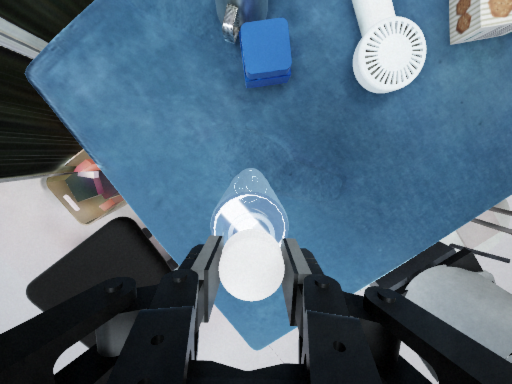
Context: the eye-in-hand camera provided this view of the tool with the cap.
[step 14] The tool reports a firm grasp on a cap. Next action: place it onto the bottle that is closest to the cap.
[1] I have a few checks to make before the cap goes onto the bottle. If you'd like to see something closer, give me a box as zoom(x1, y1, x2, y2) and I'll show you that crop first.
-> zoom(180, 200, 320, 340)
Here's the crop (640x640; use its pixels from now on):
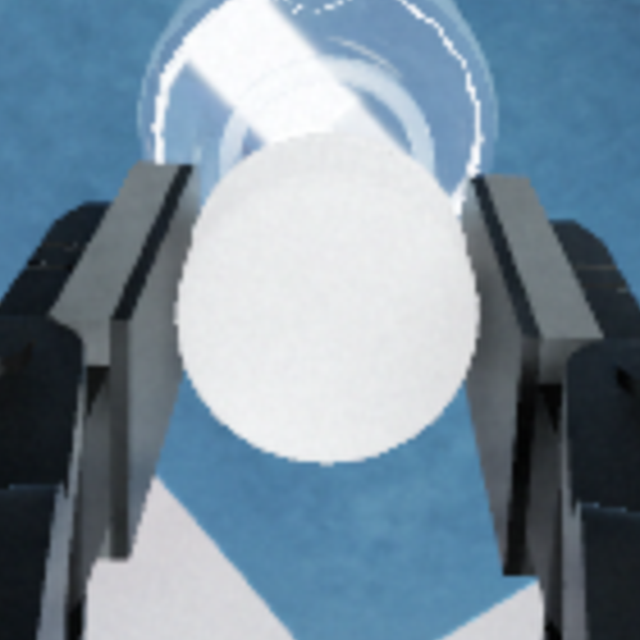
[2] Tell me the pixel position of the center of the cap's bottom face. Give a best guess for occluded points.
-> (328, 266)
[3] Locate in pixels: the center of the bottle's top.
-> (326, 167)
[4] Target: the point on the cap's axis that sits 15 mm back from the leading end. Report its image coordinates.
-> (327, 324)
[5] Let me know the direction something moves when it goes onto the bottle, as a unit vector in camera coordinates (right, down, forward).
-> [-0.01, -0.18, 0.98]
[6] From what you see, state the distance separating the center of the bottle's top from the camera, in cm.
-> 15.2 cm
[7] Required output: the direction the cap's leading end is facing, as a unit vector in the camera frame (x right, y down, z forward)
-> [-0.02, -0.10, 1.00]
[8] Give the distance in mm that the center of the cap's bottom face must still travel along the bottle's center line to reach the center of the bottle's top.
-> 30.6 mm
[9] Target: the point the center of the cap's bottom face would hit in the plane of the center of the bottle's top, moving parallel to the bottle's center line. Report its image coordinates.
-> (329, 167)
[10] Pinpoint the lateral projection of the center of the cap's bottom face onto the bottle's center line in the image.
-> (325, 266)
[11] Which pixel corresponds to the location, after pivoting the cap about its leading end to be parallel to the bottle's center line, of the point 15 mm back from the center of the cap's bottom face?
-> (327, 336)
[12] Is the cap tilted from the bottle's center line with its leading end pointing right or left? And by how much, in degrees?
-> 0°
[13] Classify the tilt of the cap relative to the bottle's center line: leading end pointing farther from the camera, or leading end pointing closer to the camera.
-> farther
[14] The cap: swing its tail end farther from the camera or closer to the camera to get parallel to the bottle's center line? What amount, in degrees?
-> farther, 5°
